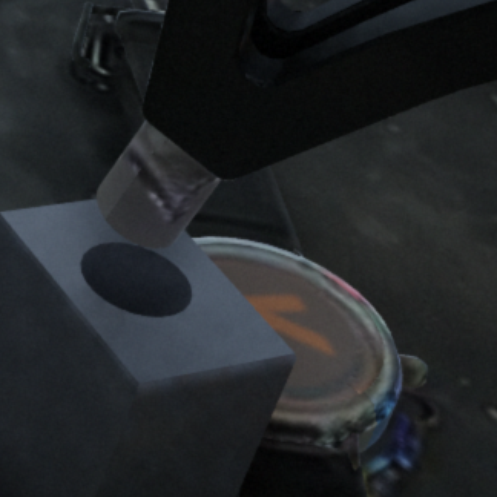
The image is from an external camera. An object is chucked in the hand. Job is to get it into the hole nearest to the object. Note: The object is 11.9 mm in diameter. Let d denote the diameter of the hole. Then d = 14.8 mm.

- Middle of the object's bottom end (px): [135, 216]
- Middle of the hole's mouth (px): [136, 279]
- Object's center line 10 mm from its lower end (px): [174, 162]
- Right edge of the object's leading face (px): [175, 240]
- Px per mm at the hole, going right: 7.9
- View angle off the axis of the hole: 56 degrees
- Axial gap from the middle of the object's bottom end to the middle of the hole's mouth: 5.4 mm
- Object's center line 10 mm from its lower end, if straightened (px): [158, 153]
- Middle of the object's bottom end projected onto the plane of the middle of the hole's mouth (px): [123, 248]

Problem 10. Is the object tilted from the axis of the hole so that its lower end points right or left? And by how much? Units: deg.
Left, 13 degrees

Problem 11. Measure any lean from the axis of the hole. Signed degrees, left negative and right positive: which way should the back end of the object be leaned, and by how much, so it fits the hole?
-13°

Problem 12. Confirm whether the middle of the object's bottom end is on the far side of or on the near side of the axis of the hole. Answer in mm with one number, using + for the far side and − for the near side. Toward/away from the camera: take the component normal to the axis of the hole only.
5.4

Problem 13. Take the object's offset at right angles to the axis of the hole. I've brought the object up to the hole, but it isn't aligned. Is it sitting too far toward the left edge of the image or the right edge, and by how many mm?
The left edge, 2.9 mm

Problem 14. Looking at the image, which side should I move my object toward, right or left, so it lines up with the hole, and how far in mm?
Right, 2.9 mm
